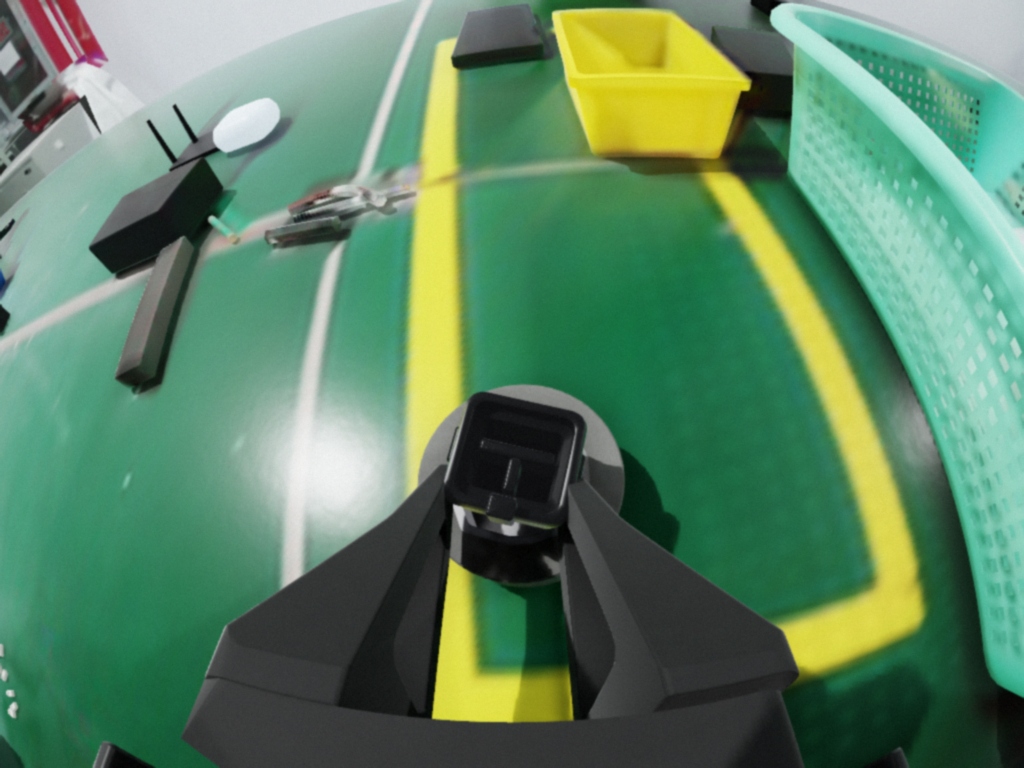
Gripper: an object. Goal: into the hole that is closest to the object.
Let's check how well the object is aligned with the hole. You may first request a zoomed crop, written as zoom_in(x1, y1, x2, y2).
zoom_in(410, 360, 630, 580)
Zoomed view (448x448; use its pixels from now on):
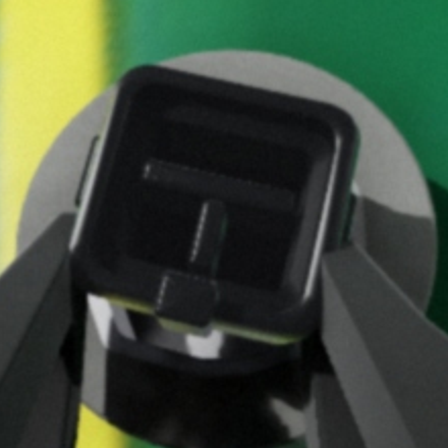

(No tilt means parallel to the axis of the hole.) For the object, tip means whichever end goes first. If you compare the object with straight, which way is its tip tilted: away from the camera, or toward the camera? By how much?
Away from the camera, 7 degrees

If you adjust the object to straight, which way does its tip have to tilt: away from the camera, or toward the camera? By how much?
Toward the camera, 7 degrees

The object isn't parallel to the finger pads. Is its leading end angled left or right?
Right

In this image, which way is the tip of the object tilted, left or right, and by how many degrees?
Left, 3 degrees

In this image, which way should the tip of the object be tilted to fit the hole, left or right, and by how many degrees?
Right, 3 degrees

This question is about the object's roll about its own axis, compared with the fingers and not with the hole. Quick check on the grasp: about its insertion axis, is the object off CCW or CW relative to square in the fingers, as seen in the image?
CW

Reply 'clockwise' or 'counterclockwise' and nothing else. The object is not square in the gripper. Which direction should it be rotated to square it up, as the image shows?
counterclockwise

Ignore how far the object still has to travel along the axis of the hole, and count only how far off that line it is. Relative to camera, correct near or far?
Far

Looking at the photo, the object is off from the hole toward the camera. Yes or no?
Yes

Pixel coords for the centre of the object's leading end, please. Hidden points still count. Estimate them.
[217, 235]

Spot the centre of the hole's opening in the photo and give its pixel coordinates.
[221, 238]

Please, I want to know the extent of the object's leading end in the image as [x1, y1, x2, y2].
[97, 127, 333, 348]

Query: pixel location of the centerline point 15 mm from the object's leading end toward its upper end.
[216, 211]

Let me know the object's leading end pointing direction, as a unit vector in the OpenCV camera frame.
[0.02, 0.39, 0.92]

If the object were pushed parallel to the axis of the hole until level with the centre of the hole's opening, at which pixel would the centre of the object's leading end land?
[220, 243]
